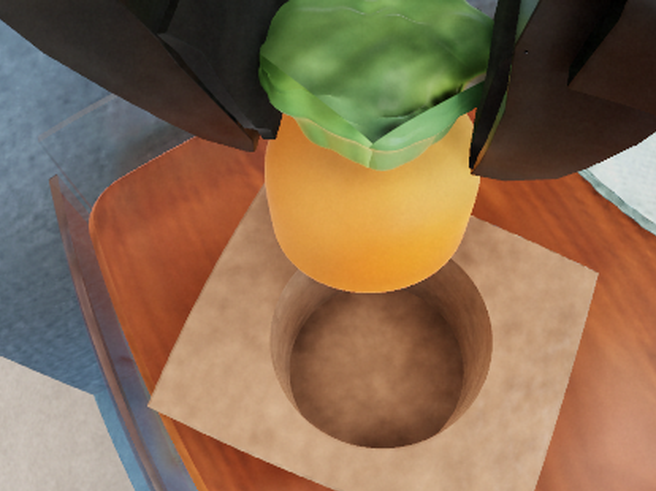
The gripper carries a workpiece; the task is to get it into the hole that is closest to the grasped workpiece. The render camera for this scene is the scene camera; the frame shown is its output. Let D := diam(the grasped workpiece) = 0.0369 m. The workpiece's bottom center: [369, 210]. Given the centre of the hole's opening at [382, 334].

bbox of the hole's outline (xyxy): [270, 234, 492, 447]
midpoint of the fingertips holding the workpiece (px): [381, 95]
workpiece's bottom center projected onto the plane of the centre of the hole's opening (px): [368, 223]
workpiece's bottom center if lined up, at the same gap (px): [383, 326]

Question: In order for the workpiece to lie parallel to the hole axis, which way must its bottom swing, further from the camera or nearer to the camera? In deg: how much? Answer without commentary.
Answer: 4 deg further

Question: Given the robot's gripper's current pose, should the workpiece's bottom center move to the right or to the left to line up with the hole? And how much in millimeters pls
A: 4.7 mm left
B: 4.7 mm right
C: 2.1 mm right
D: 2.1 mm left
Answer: B

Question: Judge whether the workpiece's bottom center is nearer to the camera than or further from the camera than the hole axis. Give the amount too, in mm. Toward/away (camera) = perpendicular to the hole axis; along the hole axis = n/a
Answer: 23.0 mm further

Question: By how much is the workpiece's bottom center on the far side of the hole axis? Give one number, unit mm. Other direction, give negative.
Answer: +23.0
